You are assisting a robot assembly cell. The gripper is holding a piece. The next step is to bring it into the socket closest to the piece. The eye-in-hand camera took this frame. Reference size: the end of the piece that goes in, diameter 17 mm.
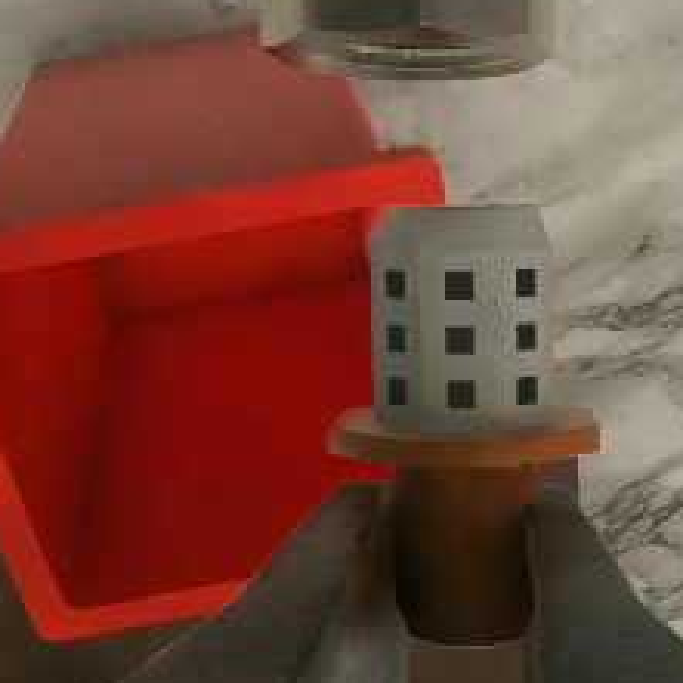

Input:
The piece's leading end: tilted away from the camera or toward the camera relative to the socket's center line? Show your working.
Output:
Leading end at [462, 205]
30 mm back along its center line: [466, 513]
If it were straight, that would be at [457, 517]
The difference has a component of 3.4 px away from the camera
At about 1.57 px/mm, that's 3.4 / 1.57 = 2.2 mm
Its tail end leans asin(2.2 / 30) = 4° that way, so its leading end points toward the camera
Answer: toward
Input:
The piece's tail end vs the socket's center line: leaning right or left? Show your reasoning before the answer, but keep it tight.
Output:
Leading end at [462, 205]
30 mm back along its center line: [466, 513]
If it were straight, that would be at [457, 517]
The difference has a component of 9.2 px right
At about 10.25 px/mm, that's 9.2 / 10.25 = 0.9 mm
Its tail end leans asin(0.9 / 30) = 2° that way, so its leading end points left
Answer: right
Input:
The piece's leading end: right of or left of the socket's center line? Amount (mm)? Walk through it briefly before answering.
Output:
Leading end at [462, 205], socket at [409, 62]
Gap along the axis ≈ 13.4 mm
Pushed straight in, it lands at [464, 63]
Its miss has a component of 55.0 px right
Scale that way ≈ 10.58 px/mm
Offset = 55.0 / 10.58 = 5.2 mm
Answer: right, 5.2 mm
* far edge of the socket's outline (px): [410, 77]
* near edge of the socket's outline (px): [407, 45]
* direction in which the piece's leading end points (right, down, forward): [-0.02, -0.99, -0.15]
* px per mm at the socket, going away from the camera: 1.7
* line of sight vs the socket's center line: 81°
